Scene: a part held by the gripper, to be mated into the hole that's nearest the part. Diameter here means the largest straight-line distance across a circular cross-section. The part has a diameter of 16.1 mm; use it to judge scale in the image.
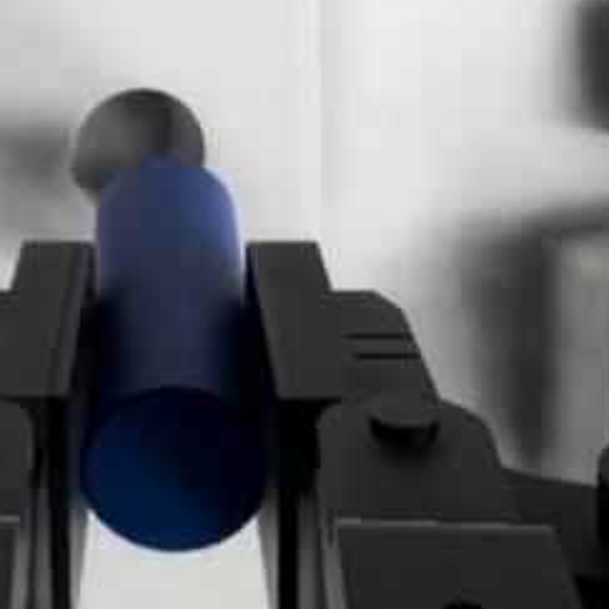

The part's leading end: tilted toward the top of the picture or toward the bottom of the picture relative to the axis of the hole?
up

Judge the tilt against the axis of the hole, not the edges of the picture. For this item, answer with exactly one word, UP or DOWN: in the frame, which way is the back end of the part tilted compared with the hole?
DOWN

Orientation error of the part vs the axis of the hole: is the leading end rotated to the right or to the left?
right

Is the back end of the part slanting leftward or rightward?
It slants leftward.

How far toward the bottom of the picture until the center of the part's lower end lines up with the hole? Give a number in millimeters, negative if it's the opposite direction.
-4.3

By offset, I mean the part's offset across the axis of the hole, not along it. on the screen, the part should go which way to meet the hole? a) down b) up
b
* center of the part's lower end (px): (165, 221)
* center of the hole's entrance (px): (138, 156)
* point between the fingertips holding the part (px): (171, 365)
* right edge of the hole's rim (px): (204, 152)
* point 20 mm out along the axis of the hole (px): (186, 205)
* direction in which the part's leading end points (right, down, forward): [0.03, -0.28, 0.96]
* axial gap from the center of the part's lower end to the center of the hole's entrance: 12.1 mm
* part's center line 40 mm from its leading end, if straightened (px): (291, 356)
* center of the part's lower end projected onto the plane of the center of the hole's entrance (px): (138, 191)
